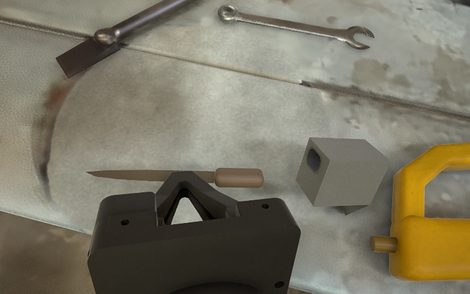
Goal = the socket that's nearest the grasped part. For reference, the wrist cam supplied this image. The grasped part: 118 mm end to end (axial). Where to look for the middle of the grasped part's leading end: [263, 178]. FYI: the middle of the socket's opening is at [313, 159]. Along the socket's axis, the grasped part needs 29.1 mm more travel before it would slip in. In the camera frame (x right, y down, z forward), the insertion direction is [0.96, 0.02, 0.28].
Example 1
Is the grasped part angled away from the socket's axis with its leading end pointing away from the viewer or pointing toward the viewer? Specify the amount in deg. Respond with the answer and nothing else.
Toward, 13 degrees
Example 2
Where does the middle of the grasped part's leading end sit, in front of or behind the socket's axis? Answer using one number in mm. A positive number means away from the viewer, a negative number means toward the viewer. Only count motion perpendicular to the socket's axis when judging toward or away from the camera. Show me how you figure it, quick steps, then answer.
Leading end at [263, 178], socket at [313, 159]
Gap along the axis ≈ 29.1 mm
Pushed straight in, it lands at [301, 178]
Its miss has a component of 11.9 px away from the viewer
Scale that way ≈ 0.76 px/mm
Offset = 11.9 / 0.76 = 15.7 mm
Answer: 15.7
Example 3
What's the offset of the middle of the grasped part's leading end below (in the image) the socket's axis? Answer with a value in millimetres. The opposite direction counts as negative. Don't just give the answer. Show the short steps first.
Leading end at [263, 178], socket at [313, 159]
Gap along the axis ≈ 29.1 mm
Pushed straight in, it lands at [301, 178]
Its miss has a component of 18.2 px toward the bottom of the picture
Scale that way ≈ 1.47 px/mm
Offset = 18.2 / 1.47 = 12.4 mm
Answer: 12.4
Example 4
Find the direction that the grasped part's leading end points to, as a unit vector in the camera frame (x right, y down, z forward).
[1.00, 0.03, 0.06]
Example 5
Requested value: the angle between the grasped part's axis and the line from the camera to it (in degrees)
81 degrees
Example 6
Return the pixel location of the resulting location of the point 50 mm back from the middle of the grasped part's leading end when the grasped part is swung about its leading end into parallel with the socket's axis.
[189, 178]
